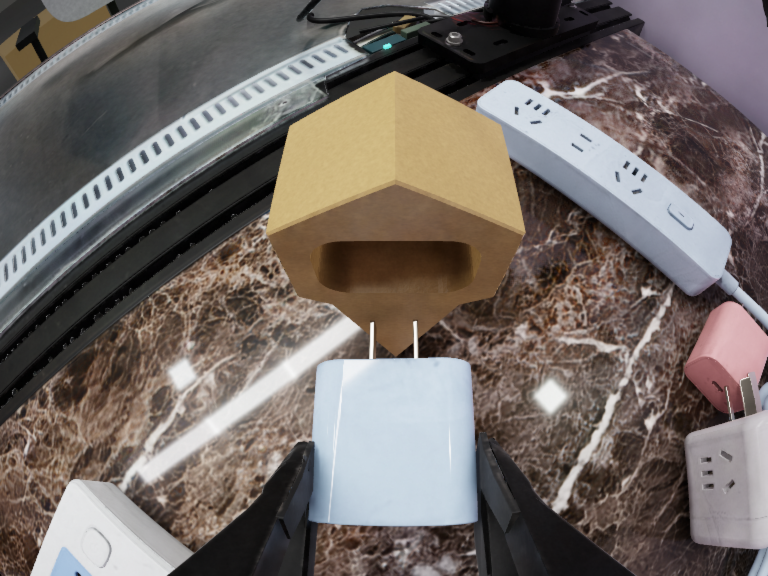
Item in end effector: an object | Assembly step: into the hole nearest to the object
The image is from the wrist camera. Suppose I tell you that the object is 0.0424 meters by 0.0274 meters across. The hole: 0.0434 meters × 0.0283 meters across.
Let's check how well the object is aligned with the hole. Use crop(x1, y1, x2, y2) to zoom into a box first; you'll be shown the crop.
crop(270, 176, 670, 576)
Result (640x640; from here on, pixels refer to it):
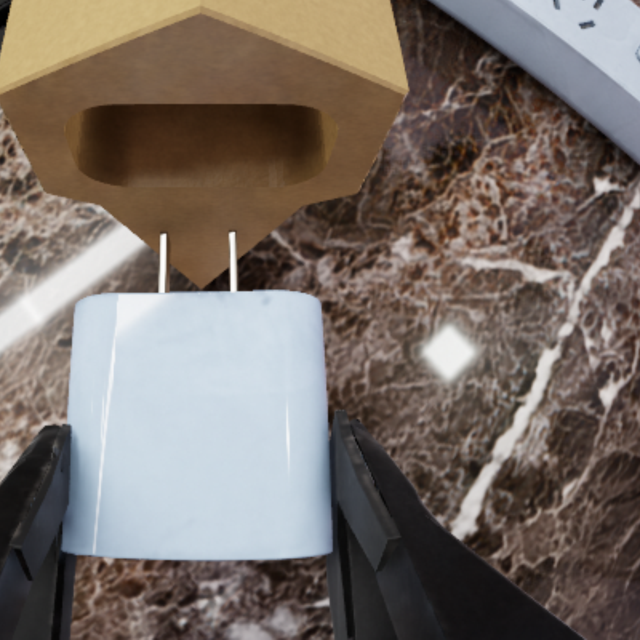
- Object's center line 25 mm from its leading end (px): (198, 365)
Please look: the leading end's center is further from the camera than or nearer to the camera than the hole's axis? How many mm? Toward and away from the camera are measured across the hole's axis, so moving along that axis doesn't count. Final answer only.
20.6 mm further
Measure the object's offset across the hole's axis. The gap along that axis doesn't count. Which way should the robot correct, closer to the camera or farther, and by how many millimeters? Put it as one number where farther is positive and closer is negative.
-20.6 mm
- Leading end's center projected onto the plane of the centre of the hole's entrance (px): (199, 201)
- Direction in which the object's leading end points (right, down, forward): [0.01, -0.87, 0.49]
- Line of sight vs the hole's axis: 62°
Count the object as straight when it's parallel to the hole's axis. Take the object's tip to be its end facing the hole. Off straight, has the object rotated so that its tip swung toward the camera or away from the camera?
Away from the camera
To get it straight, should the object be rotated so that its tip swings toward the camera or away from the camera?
Toward the camera
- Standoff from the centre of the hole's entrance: 7.0 mm
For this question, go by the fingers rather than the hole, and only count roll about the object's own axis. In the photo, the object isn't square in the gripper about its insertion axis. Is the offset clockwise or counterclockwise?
Counterclockwise
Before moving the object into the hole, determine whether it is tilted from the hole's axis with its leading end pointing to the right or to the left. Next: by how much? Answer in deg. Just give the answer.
0°
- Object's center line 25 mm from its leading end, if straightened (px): (197, 367)
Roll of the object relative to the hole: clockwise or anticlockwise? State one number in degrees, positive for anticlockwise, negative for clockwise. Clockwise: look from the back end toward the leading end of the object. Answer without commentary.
+3
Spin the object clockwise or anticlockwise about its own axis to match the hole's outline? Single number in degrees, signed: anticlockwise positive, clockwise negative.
-3
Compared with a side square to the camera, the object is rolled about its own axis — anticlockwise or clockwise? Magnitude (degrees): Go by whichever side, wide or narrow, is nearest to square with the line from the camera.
3° anticlockwise
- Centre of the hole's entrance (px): (201, 150)
